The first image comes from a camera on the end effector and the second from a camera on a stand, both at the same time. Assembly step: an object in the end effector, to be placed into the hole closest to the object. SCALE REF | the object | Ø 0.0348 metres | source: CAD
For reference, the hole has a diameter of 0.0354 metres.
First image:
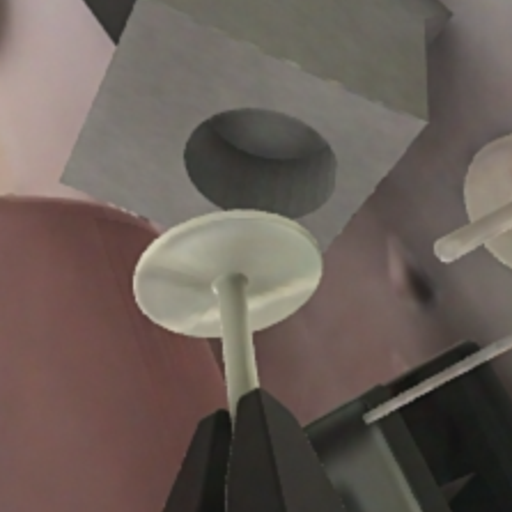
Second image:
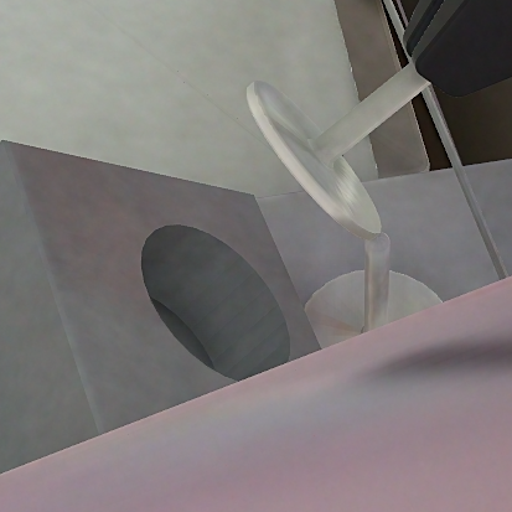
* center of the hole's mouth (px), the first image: [260, 167]
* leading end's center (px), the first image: [228, 272]
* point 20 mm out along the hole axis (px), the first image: [245, 237]
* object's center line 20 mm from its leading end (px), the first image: [241, 373]
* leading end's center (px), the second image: [309, 162]
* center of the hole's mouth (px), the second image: [216, 301]
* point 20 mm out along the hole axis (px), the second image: [284, 240]
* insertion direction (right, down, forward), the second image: [-0.59, 0.64, 0.49]
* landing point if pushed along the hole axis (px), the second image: [192, 272]
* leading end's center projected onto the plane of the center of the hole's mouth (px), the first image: [257, 144]

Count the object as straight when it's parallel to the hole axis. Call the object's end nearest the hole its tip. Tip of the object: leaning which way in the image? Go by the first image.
Left

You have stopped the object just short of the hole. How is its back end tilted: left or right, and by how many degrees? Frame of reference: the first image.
Right, 16.4°

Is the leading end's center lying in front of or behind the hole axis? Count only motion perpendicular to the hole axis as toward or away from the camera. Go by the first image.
in front

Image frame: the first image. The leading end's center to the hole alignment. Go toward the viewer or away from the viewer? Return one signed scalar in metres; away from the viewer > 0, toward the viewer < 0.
+0.0070

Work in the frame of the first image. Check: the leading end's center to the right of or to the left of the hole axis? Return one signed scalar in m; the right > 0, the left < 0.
-0.0019

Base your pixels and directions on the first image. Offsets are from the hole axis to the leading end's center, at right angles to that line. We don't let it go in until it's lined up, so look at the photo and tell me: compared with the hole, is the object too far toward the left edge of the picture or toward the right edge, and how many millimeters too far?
Toward the left edge, 1.9 mm
